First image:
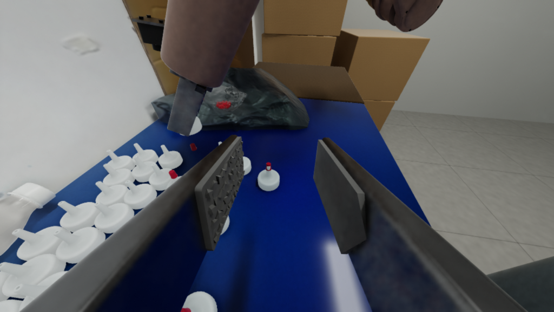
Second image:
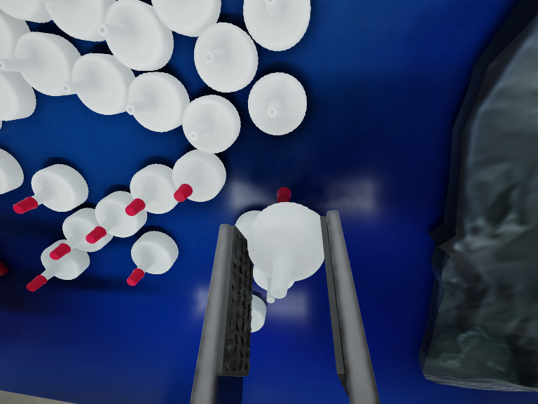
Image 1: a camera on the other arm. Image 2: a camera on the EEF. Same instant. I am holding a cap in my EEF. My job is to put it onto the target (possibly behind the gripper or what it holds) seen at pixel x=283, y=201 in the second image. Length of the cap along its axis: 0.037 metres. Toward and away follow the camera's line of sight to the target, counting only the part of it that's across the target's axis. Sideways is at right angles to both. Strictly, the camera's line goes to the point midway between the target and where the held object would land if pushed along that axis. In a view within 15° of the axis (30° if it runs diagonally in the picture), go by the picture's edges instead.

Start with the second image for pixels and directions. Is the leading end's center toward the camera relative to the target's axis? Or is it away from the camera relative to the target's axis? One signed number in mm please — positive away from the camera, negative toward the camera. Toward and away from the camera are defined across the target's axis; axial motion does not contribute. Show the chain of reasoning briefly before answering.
The second image: leading end at (288, 234), target at (283, 201)
The first image: leading end at (190, 128), target at (192, 144)
Let g be the gap along the axis, d the offset away from the second image's camera, and s the offset to the right in the second image
s ≈ 4.5 mm
In the second image it looks 14.7 mm out along the axis: 0.44 g + 0.9 d - 0.03 s = 14.7
In the first image it looks 22.0 mm out along the axis: 0.83 g - 0.38 d + 0.41 s = 22.0
Solving: g = 26.0 mm, d = 3.8 mm
Final answer: 3.8
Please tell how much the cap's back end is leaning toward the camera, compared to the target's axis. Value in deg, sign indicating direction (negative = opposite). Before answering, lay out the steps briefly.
If it were straight, the cap would be seen about 33° from end-on
It's seen about 32° from end-on
Its back end leans 33 - 32 = 1° toward the camera, so its leading end points away from the camera
Final answer: 1
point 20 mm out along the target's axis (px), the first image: (187, 133)
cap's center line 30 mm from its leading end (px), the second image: (280, 278)
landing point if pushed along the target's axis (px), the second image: (290, 208)
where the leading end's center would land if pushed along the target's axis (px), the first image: (195, 142)
